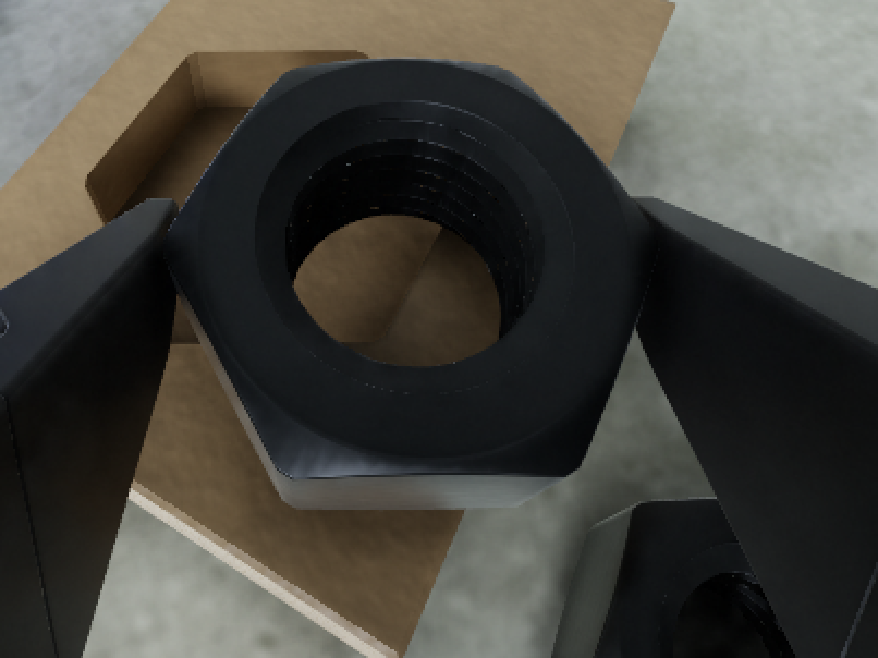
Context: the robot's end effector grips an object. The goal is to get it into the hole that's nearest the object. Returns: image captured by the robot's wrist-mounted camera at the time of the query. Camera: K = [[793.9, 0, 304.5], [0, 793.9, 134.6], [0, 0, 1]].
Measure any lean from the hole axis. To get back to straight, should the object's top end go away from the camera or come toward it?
Away
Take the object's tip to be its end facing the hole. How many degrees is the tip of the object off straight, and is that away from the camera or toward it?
2°, away from the camera
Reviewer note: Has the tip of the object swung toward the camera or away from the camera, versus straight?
The tip has swung 2° away from the camera.
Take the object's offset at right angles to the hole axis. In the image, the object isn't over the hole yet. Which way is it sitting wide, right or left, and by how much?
Right, 19.7 mm
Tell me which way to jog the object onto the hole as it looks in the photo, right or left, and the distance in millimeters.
Left, 19.7 millimeters
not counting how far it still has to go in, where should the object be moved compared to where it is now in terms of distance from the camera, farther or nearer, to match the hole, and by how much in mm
farther, 23.4 mm
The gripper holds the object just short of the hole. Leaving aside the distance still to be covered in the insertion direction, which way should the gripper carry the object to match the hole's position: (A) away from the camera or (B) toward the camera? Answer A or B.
A
